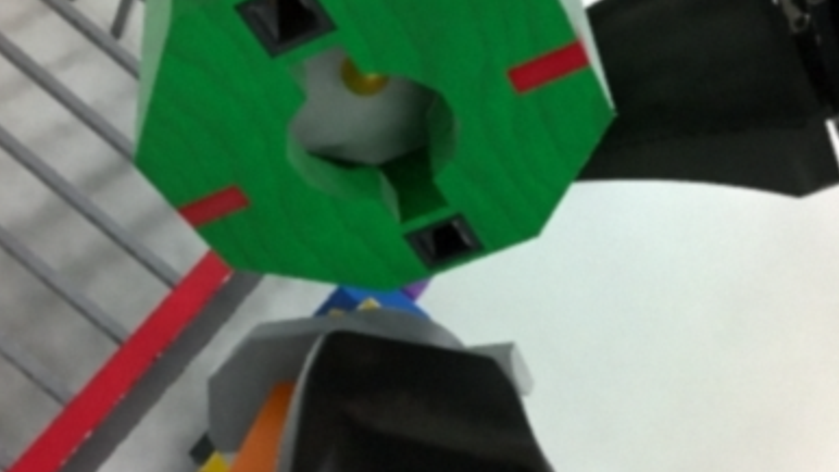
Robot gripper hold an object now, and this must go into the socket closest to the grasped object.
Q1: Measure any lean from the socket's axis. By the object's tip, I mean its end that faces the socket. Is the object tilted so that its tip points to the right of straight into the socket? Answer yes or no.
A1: yes
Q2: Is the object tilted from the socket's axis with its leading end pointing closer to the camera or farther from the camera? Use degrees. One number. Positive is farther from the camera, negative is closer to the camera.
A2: 11
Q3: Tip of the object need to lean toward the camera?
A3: Yes
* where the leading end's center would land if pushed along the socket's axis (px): [377, 150]
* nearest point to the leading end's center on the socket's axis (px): [396, 359]
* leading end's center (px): [401, 368]
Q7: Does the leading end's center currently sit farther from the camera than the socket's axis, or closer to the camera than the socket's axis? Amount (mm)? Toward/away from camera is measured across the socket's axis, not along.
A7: 2 mm farther
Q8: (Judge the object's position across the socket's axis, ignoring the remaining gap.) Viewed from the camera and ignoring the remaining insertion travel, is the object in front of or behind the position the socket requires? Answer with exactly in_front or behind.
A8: behind
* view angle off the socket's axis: 44 degrees
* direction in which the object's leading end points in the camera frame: [0.34, -0.62, 0.71]
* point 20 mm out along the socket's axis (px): [383, 242]
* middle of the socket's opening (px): [372, 140]
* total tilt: 25 degrees
